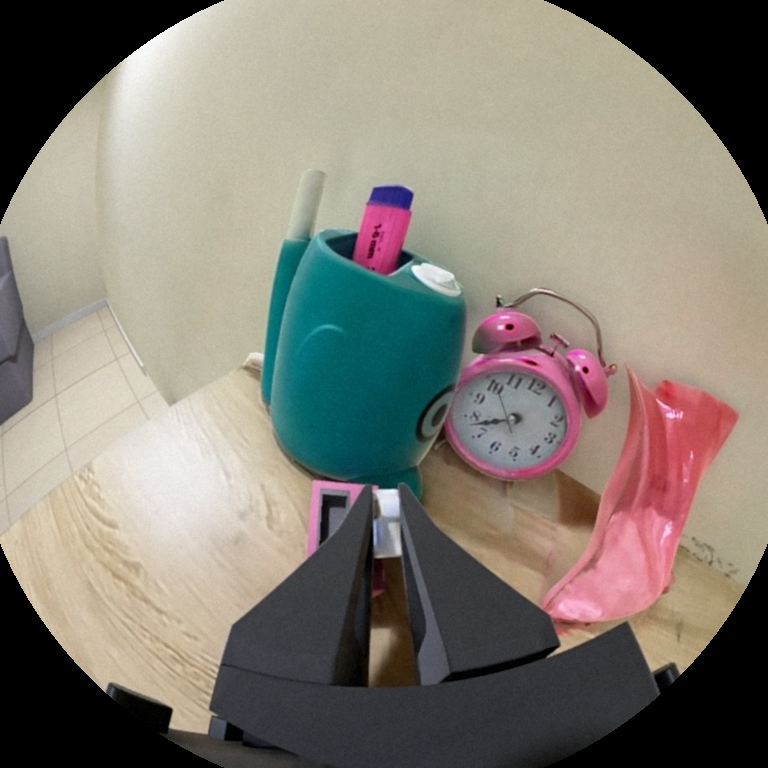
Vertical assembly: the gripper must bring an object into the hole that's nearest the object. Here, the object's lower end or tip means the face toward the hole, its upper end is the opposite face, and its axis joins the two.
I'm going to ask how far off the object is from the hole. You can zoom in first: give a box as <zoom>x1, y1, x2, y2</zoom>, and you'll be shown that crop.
<zoom>320, 430, 520, 630</zoom>
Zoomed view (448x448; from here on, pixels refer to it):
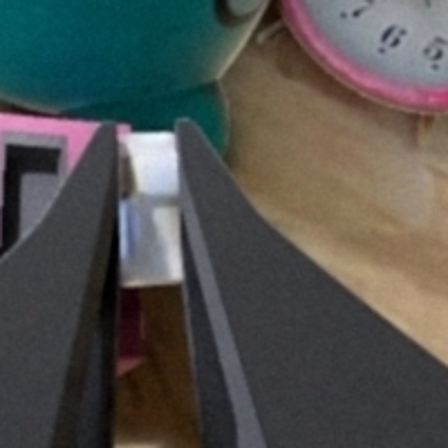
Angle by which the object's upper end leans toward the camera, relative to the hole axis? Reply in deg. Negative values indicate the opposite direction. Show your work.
Lower end at (144, 214)
10 mm back along its center line: (153, 202)
If it were straight, that would be at (158, 192)
The difference has a component of 10.7 px toward the camera
At about 5.36 px/mm, that's 10.7 / 5.36 = 2.0 mm
Its upper end leans asin(2.0 / 10) = 12° that way, so its lower end points away from the camera
=> 12
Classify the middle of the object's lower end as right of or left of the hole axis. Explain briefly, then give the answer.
Lower end at (144, 214), hole at (31, 208)
Gap along the axis ≈ 8.9 mm
Pushed straight in, it lands at (134, 230)
Its miss has a component of 103.8 px right
Scale that way ≈ 5.39 px/mm
Offset = 103.8 / 5.39 = 19.3 mm
=> right
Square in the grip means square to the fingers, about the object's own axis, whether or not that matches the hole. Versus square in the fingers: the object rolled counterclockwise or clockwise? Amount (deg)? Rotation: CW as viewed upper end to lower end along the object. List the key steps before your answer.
Across its lower end, its midline runs from (116, 215) to (172, 213)
Square in the fingers, that would run from (116, 214) to (172, 213)
So it's rolled about 2° counterclockwise
=> counterclockwise, 2 deg
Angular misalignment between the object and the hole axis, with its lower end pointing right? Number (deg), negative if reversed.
1
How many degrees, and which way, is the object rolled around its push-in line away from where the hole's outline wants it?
2° counterclockwise.
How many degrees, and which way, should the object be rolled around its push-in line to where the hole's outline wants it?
2° clockwise.
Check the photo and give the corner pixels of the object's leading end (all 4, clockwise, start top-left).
(113, 146), (167, 145), (178, 283), (119, 286)
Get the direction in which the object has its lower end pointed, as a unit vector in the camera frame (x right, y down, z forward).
[-0.14, 0.63, 0.76]
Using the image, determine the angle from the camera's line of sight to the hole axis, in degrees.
22 deg
